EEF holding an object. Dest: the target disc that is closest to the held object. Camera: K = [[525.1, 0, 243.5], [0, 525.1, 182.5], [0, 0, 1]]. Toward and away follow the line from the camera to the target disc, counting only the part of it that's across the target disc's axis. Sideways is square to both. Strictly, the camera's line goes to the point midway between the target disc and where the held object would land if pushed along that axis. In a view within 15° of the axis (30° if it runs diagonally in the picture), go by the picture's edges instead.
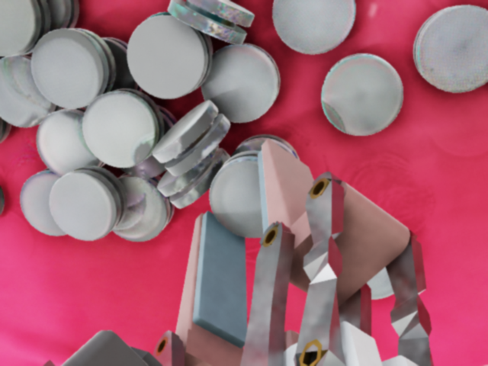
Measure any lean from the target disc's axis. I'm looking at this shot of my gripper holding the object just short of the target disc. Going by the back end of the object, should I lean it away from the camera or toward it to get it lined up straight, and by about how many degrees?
Toward the camera, 3°
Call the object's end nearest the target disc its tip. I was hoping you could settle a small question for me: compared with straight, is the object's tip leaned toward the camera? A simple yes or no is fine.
Yes
